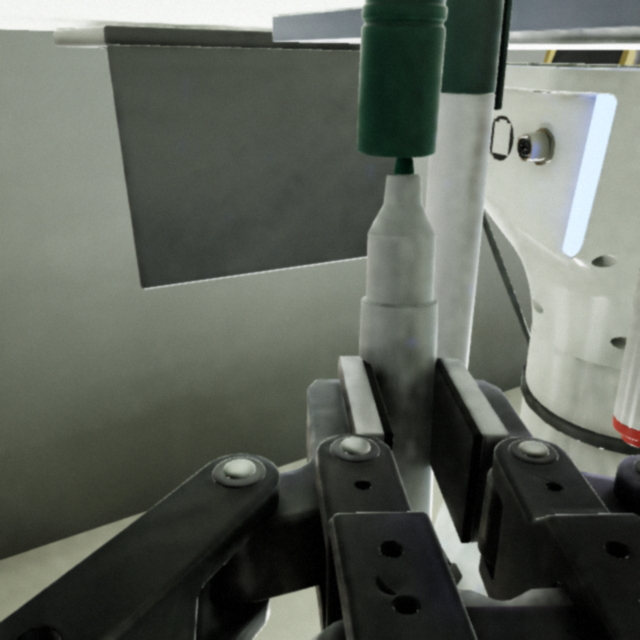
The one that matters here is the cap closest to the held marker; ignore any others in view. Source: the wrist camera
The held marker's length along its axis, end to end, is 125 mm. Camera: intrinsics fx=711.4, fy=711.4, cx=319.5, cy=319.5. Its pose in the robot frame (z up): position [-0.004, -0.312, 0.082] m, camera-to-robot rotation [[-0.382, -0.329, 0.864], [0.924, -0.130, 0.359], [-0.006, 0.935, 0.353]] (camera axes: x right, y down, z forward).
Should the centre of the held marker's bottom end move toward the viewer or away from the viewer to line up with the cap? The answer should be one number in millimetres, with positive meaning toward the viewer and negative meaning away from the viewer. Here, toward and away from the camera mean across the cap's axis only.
0.3
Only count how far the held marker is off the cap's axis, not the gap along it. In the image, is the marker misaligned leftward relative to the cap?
No
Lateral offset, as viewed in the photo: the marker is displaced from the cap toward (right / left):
Right
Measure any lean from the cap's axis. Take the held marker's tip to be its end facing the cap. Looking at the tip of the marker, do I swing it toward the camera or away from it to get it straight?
Toward
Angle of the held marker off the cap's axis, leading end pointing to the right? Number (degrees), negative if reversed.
-1
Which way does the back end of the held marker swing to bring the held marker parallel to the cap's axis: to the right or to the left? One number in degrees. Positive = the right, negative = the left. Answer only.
-1
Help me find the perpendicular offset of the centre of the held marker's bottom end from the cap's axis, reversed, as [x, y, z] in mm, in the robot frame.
[0.6, -1.7, 0.0]
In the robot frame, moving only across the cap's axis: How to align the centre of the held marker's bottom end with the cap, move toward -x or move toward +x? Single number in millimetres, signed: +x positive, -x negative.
0.6
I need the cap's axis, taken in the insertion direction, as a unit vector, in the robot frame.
[0.00, 0.00, -1.00]
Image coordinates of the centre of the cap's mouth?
[395, 151]
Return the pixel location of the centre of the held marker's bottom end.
[404, 154]
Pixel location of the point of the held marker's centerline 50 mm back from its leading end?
[397, 388]
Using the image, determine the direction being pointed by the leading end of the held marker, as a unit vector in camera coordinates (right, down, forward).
[0.00, -0.98, -0.22]
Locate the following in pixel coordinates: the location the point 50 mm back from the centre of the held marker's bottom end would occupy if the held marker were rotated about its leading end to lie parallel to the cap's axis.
[394, 377]
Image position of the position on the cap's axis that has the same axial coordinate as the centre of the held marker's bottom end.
[395, 154]
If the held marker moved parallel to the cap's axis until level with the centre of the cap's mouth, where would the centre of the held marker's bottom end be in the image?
[404, 151]
